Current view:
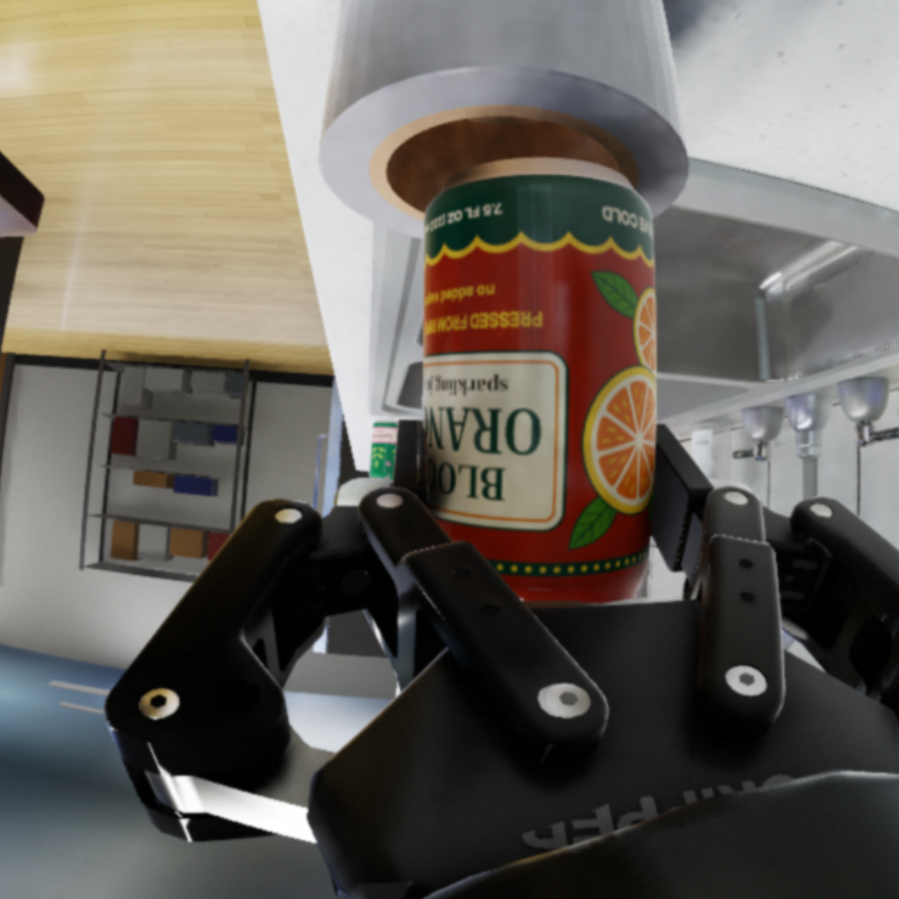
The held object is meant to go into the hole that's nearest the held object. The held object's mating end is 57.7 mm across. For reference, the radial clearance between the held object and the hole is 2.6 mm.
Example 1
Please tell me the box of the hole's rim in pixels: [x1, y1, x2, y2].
[386, 116, 620, 229]
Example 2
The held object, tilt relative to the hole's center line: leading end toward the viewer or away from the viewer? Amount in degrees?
10 degrees toward
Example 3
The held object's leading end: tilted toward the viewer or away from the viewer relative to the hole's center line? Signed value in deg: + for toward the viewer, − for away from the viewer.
10
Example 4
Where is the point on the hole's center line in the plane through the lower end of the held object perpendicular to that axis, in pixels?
(503, 199)
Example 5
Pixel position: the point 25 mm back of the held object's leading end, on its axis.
(539, 284)
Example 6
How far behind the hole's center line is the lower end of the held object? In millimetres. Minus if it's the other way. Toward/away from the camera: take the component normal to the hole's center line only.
-6
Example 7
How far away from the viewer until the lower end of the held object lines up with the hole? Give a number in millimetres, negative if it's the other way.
6
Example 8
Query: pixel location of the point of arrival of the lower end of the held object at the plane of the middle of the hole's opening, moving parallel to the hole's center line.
(536, 170)
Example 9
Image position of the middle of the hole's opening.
(503, 181)
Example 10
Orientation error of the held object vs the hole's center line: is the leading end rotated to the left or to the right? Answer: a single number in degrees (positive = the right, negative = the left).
-1
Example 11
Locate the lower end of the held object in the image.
(537, 188)
